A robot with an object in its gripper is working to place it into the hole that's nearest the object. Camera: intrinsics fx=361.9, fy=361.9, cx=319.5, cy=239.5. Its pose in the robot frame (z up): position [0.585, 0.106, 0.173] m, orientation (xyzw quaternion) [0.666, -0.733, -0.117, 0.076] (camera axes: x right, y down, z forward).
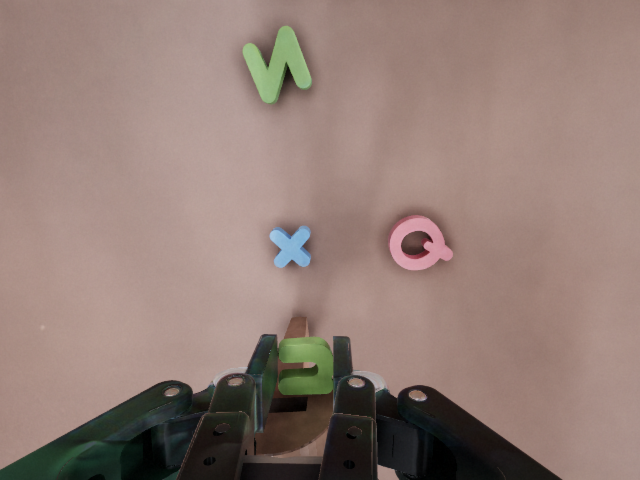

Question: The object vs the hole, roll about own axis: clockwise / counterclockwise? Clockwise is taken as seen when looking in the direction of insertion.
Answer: Counterclockwise

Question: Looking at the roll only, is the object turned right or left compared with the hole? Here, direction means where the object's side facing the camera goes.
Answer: Right

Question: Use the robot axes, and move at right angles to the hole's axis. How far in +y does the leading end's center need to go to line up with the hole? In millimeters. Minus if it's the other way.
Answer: +13

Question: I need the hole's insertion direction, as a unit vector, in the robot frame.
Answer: [-1.00, 0.00, 0.00]

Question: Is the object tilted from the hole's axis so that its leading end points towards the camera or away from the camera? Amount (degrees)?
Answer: Towards, 8°

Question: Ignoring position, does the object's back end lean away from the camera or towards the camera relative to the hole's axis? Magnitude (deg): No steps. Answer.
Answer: Away, 8°

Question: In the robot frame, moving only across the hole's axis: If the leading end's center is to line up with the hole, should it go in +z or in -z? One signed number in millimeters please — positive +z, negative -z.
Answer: +1

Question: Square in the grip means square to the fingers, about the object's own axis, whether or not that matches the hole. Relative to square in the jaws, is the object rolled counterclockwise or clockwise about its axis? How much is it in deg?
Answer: Counterclockwise, 6°

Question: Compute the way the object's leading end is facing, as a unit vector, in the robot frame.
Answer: [-0.99, 0.05, 0.16]

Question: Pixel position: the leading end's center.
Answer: [307, 390]

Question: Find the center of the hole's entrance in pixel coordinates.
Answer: [279, 405]

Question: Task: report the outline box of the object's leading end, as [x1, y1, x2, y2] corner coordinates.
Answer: [283, 383, 332, 398]

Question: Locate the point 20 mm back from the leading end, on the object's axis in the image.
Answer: [305, 347]

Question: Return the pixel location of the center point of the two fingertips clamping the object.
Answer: [307, 358]

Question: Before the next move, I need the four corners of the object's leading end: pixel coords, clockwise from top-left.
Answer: [283, 387], [330, 383], [332, 393], [283, 398]

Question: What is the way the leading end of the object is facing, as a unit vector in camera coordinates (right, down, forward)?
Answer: [0.04, 0.99, 0.12]

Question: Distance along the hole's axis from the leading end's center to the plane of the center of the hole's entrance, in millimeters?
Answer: 6 mm

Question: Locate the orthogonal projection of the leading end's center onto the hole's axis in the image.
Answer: [277, 394]

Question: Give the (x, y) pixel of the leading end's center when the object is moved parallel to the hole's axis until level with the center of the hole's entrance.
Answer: [308, 401]
